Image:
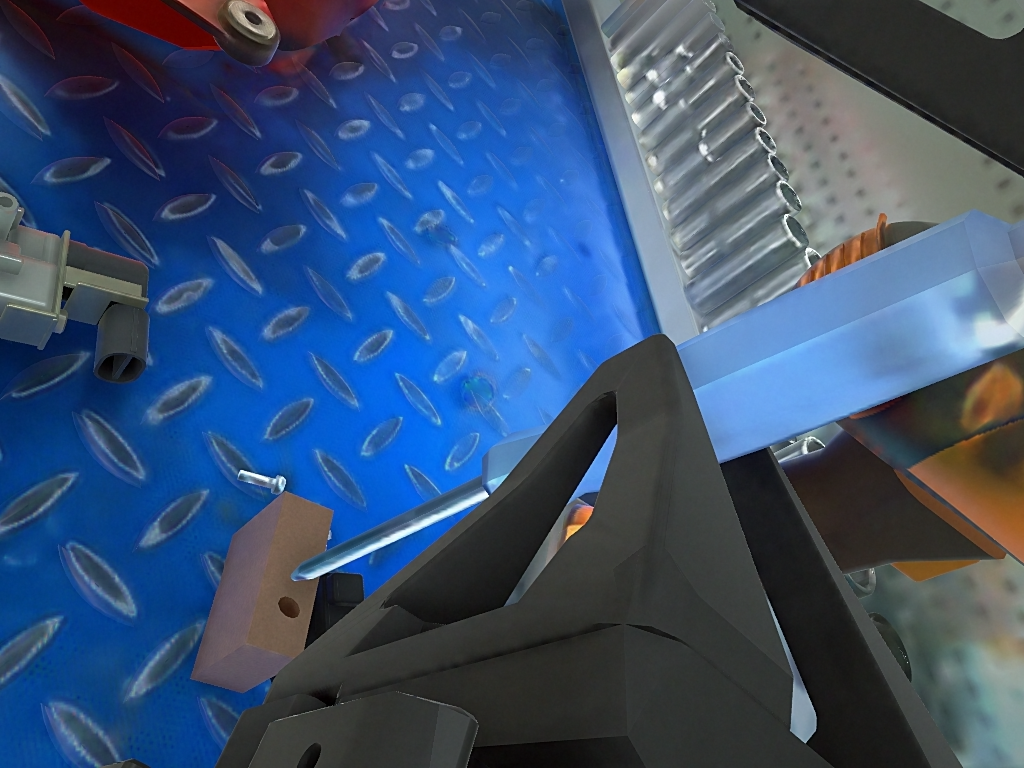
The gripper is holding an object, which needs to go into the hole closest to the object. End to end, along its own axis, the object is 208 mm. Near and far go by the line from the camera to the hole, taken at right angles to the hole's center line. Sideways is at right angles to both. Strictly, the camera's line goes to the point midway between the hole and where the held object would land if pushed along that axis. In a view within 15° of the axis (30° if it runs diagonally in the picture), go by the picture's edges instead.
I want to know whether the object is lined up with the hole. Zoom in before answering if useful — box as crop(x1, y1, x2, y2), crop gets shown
crop(240, 560, 350, 670)
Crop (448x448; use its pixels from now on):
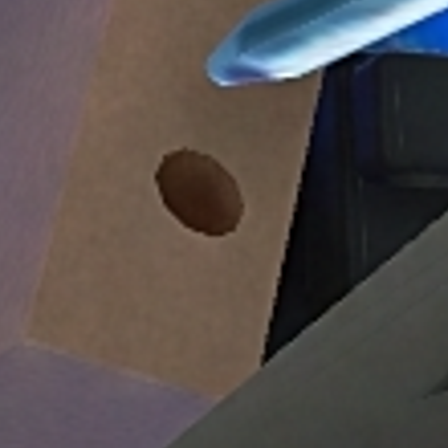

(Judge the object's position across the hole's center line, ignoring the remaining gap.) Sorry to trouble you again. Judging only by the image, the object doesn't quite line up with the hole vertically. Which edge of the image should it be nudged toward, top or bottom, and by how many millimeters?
Bottom, 6.5 mm
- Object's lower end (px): [219, 70]
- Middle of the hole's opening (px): [200, 192]
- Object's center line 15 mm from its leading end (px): [327, 24]
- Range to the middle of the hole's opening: 26.0 cm
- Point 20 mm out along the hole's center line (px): [333, 105]
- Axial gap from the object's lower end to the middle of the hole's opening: 8.7 mm
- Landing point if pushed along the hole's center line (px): [163, 108]
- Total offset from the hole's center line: 6.6 mm
